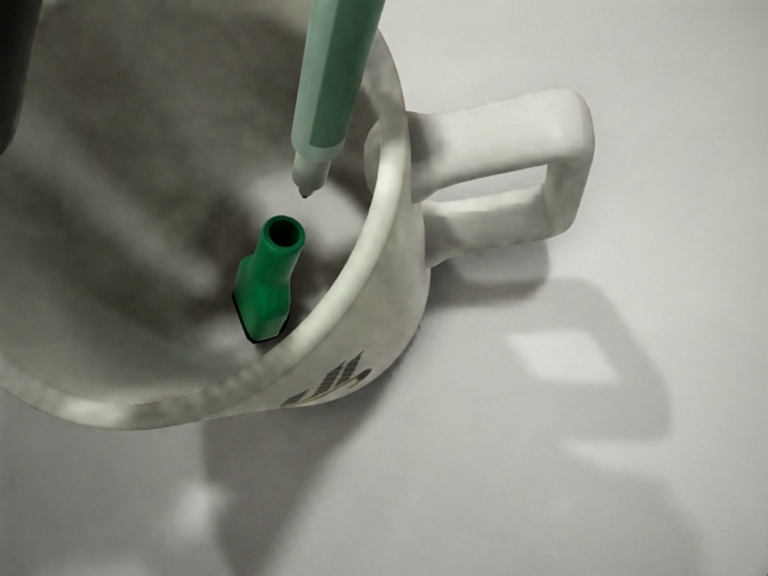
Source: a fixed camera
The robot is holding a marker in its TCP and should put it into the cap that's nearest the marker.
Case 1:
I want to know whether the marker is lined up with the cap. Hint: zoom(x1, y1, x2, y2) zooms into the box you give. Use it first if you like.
zoom(210, 60, 400, 250)
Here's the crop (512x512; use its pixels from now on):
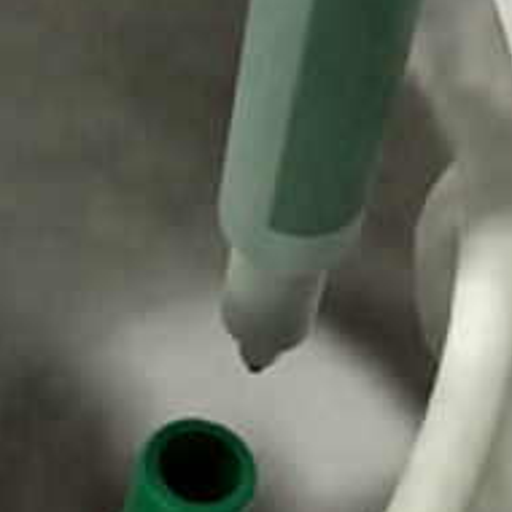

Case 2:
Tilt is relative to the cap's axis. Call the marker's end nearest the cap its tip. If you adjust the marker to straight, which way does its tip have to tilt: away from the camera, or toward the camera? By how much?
Toward the camera, 4 degrees

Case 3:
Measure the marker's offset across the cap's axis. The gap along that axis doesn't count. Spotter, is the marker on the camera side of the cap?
No

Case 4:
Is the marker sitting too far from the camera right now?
Yes

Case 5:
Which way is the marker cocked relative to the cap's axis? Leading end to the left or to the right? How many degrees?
right, 4°

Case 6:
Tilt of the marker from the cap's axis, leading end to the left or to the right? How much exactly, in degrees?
right, 4°
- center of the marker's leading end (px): (254, 369)
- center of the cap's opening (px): (199, 467)
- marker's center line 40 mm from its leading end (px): (329, 43)
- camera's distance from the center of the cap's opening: 16.9 cm
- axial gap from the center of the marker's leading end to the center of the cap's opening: 15.3 mm
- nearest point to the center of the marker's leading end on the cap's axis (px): (233, 372)
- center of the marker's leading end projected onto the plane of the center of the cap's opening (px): (219, 464)
